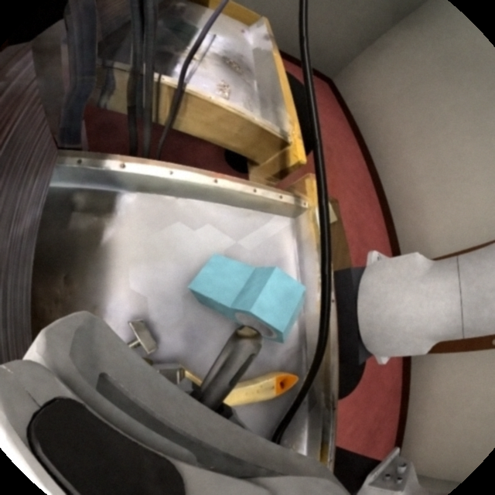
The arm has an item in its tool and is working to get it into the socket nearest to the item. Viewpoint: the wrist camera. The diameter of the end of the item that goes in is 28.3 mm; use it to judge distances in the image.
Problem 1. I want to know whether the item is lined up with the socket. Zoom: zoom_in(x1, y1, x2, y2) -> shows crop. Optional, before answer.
zoom_in(200, 280, 350, 430)
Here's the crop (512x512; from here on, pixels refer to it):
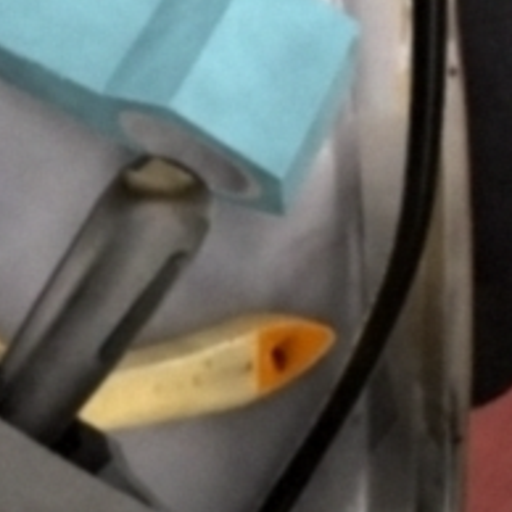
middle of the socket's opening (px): (188, 157)
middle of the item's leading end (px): (184, 166)
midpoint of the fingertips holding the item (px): (13, 404)
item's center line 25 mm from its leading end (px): (132, 249)
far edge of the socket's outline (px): (179, 171)
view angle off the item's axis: 76°
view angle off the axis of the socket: 75°
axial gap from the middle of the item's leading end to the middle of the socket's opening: 1.2 mm
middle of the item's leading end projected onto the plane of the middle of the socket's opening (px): (186, 162)
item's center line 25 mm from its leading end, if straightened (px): (133, 250)
